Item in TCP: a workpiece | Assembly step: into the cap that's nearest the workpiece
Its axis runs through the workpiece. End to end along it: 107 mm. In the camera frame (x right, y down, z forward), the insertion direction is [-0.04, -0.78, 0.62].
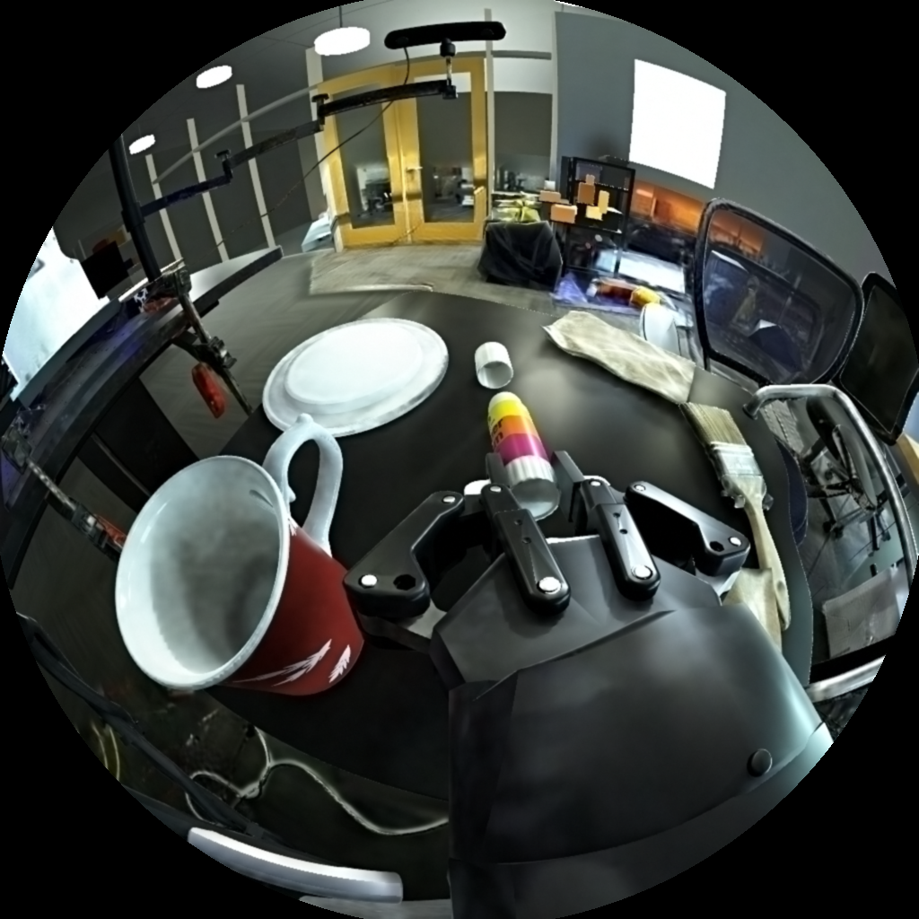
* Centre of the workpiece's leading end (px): [504, 405]
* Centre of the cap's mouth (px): [495, 374]
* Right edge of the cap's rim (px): [511, 371]
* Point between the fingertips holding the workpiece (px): [525, 469]
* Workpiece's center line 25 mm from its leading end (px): [509, 421]
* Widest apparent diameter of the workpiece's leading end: 31 px
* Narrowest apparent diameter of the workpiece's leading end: 28 px
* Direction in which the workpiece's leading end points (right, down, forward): [-0.02, -0.57, 0.82]
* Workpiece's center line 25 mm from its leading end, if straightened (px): [509, 429]
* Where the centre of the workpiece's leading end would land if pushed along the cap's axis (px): [498, 377]
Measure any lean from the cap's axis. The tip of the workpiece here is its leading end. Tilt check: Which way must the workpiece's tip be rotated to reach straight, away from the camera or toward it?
The tip must be rotated 17° toward the camera.
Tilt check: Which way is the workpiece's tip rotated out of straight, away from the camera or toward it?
The tip is rotated 17° away from the camera.
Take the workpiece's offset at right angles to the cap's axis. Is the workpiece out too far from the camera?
Yes
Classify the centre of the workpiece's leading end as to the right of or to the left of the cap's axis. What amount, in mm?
2.3 mm right
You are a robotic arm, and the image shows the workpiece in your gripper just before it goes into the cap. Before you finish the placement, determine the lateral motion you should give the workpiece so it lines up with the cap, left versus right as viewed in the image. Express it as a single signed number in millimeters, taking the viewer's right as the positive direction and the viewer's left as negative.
-2.3 mm
